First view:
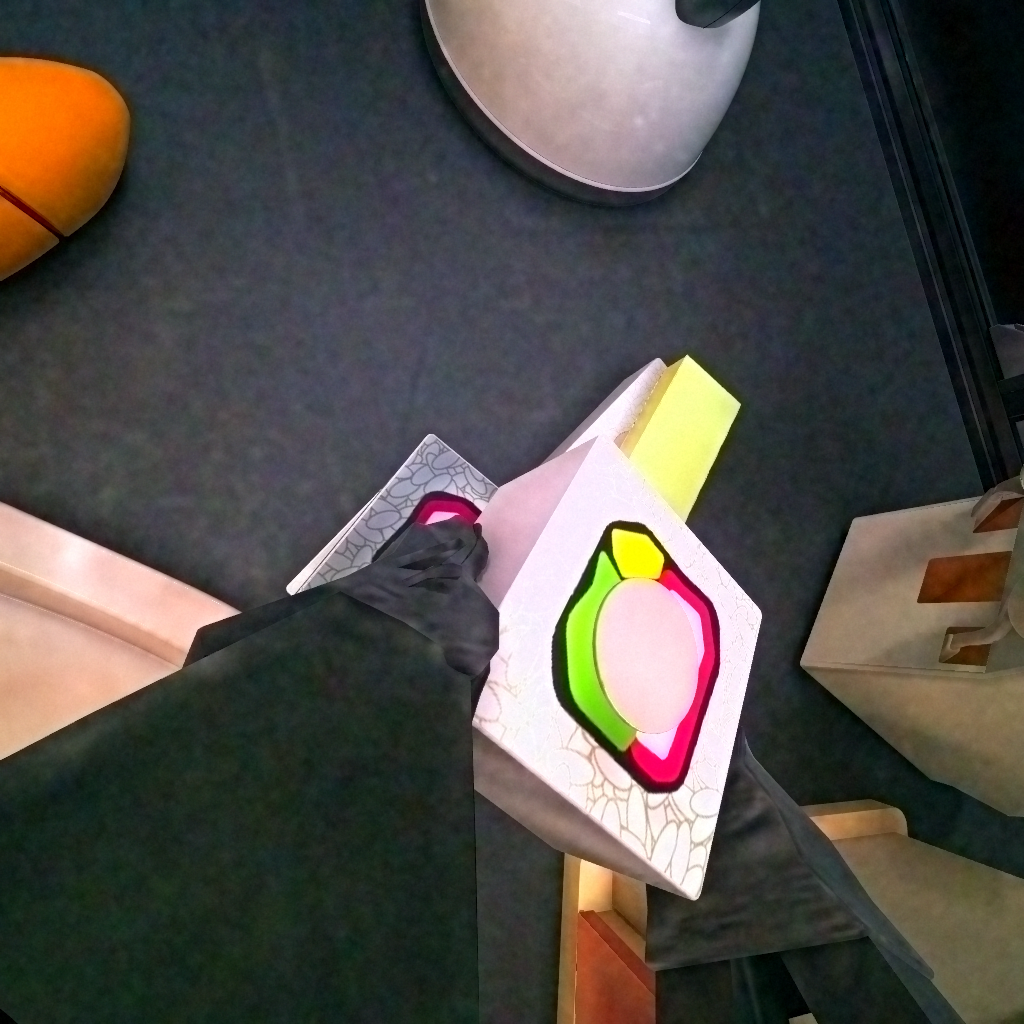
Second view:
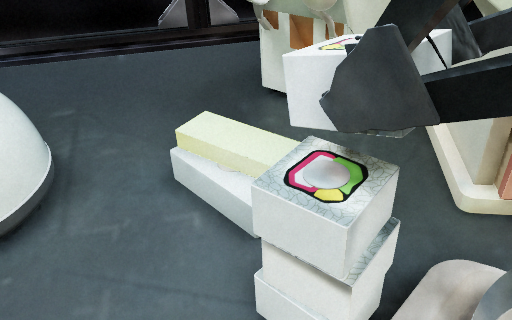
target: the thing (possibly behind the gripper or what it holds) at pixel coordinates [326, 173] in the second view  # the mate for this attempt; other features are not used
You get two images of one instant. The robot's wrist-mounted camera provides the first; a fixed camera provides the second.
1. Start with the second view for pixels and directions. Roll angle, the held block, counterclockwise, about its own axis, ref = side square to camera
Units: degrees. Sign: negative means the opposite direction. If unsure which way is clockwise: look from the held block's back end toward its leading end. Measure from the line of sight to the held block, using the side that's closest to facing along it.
-29

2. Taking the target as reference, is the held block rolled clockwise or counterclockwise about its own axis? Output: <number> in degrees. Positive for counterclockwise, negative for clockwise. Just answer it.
-2

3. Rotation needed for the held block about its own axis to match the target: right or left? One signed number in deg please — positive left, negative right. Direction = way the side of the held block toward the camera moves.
-2

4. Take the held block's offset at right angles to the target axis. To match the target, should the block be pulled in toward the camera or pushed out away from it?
Pulled in

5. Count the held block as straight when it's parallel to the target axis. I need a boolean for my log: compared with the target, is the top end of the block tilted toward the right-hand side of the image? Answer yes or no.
no

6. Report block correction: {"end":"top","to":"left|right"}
{"end":"top","to":"right"}

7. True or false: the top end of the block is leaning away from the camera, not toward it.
True

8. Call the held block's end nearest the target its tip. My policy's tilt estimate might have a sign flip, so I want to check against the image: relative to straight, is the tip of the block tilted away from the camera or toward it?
The tip is tilted toward the camera.
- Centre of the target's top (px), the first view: (454, 569)
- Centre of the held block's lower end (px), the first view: (524, 655)
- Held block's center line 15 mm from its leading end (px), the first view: (595, 649)
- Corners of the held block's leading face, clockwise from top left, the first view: (498, 485), (639, 626), (554, 850), (349, 697)
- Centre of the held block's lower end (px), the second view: (370, 115)
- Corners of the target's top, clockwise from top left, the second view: (248, 182), (310, 133), (401, 164), (348, 227)
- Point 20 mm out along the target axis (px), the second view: (329, 122)
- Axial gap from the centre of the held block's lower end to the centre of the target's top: 19 mm
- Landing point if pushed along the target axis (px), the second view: (364, 163)
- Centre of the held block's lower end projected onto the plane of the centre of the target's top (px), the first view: (482, 645)

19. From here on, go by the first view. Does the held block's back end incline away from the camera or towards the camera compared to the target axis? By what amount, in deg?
13 deg away

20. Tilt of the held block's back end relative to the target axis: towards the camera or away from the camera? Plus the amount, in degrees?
13 deg away

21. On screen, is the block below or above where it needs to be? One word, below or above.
below

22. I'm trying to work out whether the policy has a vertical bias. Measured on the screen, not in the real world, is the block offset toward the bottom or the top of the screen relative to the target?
Bottom
